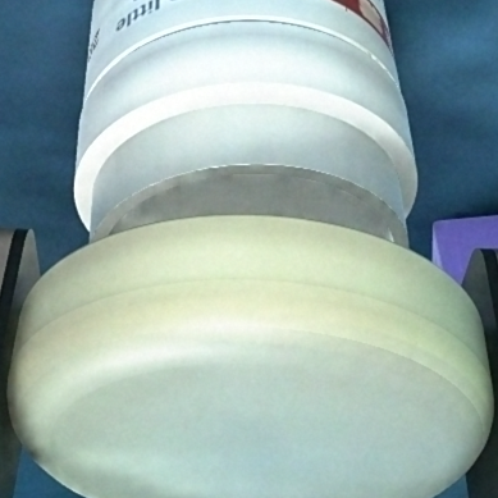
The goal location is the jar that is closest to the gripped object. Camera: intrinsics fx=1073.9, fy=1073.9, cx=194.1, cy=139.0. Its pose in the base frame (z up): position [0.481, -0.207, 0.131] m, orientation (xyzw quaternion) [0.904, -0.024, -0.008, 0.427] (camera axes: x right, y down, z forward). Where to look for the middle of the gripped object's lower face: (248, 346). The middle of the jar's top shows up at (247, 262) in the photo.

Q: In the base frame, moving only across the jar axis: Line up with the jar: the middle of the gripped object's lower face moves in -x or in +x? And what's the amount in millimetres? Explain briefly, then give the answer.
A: Move right ≈ 0.4 mm, along [1.00, 0.01, 0.00]
Move away from the camera ≈ 9.4 mm, along [0.01, -1.00, 0.00]
x: 0.4 × 1.0 + 9.4 × 0.01 = 0.5 mm
Answer: +x, 0.5 mm
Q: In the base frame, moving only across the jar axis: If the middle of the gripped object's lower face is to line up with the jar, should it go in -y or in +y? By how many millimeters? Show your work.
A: Move right ≈ 0.4 mm, along [1.00, 0.01, 0.00]
Move away from the camera ≈ 9.4 mm, along [0.01, -1.00, 0.00]
y: 0.4 × 0.01 + 9.4 × -1.0 = -9.4 mm
Answer: -y, 9.4 mm
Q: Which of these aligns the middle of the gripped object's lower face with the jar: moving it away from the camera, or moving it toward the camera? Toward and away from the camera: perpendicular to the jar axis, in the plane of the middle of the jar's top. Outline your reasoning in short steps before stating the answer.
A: Leading end at (248, 346), jar at (247, 262)
Gap along the axis ≈ 18.0 mm
Pushed straight on, it lands at (243, 223)
Its miss has a component of 39.3 px toward the camera
Scale that way ≈ 4.16 px/mm
Offset = 39.3 / 4.16 = 9.4 mm
Answer: Away
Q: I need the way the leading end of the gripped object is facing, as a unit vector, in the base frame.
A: [0.05, -0.01, -1.00]
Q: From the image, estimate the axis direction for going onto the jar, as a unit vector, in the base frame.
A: [0.00, 0.00, -1.00]
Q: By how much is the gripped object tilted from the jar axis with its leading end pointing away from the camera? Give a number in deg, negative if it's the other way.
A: 1
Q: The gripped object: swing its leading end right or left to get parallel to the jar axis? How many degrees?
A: Left, 3 degrees
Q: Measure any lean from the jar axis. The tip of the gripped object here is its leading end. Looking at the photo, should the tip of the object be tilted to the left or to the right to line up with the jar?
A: To the left.
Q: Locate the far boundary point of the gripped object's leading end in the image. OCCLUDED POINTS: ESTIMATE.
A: (252, 444)
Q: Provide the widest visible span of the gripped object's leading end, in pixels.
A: 464 px
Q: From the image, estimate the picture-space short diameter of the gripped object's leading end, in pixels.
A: 232 px
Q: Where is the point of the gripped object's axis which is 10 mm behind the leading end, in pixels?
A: (246, 424)
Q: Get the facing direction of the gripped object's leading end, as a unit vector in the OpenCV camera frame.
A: [0.05, -0.76, 0.64]
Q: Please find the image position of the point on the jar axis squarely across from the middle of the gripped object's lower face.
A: (253, 382)
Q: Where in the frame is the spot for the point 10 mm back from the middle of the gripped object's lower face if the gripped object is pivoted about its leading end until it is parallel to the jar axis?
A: (251, 424)
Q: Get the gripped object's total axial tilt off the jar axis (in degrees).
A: 3 degrees
